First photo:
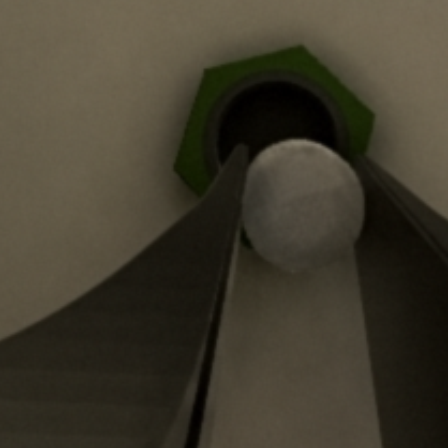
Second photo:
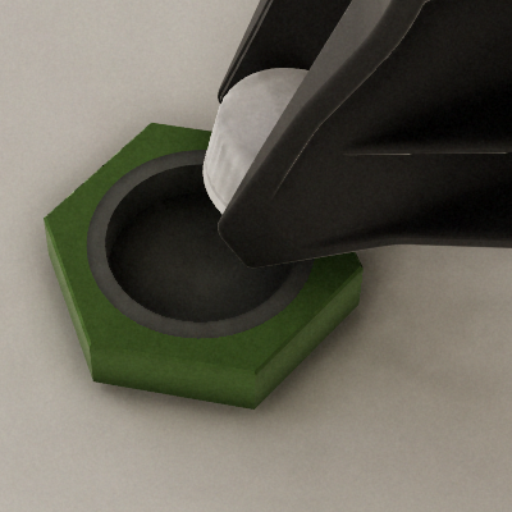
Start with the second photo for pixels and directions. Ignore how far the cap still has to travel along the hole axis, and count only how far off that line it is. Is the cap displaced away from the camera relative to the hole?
Yes

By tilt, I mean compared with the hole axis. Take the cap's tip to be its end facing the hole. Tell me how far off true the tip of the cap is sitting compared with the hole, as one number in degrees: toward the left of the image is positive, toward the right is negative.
10.4°

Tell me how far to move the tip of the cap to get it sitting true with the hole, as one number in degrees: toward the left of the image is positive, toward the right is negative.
-10.4°

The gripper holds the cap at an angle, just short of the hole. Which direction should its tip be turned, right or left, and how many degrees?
Right, 10.4 degrees

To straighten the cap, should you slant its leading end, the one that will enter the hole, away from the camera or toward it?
away

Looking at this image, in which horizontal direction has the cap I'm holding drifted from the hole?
To the right.

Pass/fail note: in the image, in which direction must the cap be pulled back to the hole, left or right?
Left

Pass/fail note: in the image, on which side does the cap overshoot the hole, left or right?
Right
